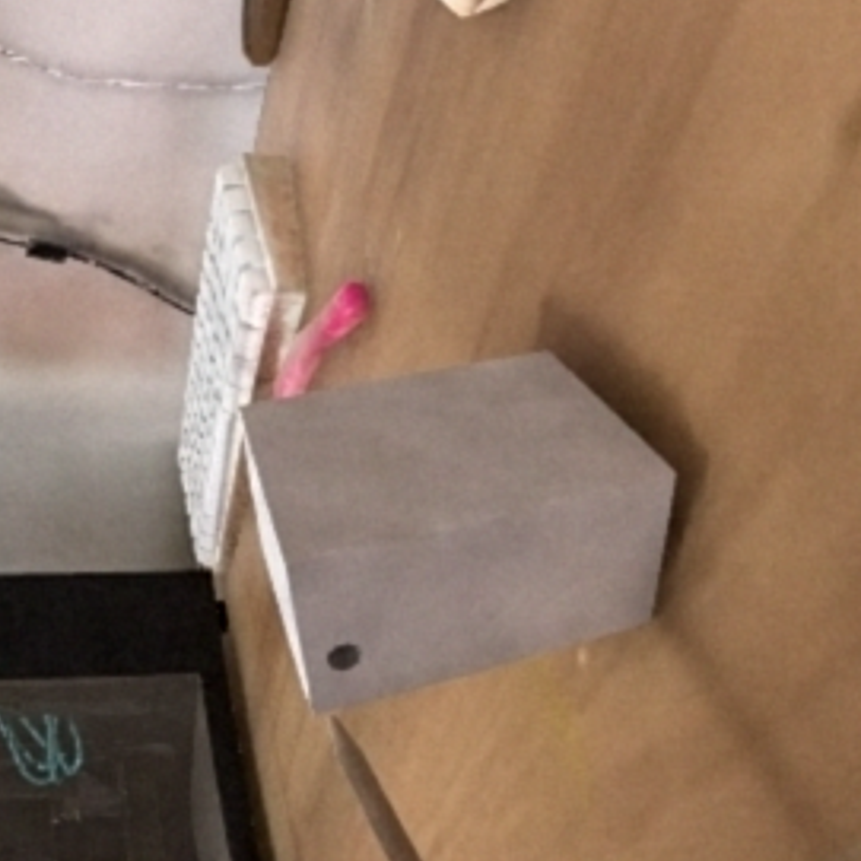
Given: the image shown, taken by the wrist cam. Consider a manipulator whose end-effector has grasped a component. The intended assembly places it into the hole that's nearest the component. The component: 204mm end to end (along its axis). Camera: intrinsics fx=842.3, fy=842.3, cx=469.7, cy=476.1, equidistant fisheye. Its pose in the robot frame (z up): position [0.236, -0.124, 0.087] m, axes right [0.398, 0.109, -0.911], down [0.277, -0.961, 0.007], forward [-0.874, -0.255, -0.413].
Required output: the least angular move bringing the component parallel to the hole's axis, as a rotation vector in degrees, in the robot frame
[-2, -8, 3]
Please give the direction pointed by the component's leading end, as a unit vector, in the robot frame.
[-0.94, 0.31, 0.14]
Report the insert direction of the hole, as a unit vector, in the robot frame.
[-0.96, 0.26, 0.00]
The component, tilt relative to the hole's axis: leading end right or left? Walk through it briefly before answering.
Leading end at x=331, y=718
20 mm back along its center line: x=385, y=822
If it were straight, that would be at x=367, y=822
The difference has a component of 16.1 px right
At about 7.23 px/mm, that's 16.1 / 7.23 = 2.2 mm
Its rear end leans asin(2.2 / 20) = 6° that way, so its leading end points left
Answer: left
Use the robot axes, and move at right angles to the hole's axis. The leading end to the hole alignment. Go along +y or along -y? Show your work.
Move right ≈ 4.9 mm, along [0.09, 0.33, -0.94]
Move to the far side ≈ -9.6 mm, along [-0.25, -0.91, -0.34]
y: 4.9 × 0.33 + -9.6 × -0.91 = 10.4 mm
Answer: +y
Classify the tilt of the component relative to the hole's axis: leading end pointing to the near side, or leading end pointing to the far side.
near side
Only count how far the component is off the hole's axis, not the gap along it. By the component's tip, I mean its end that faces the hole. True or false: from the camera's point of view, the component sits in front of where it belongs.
False
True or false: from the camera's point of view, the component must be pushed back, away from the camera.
False
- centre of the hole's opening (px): x=344, y=657
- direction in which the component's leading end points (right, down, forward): [-0.47, -0.55, 0.69]
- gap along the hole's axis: 2.2 mm
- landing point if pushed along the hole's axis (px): x=327, y=708
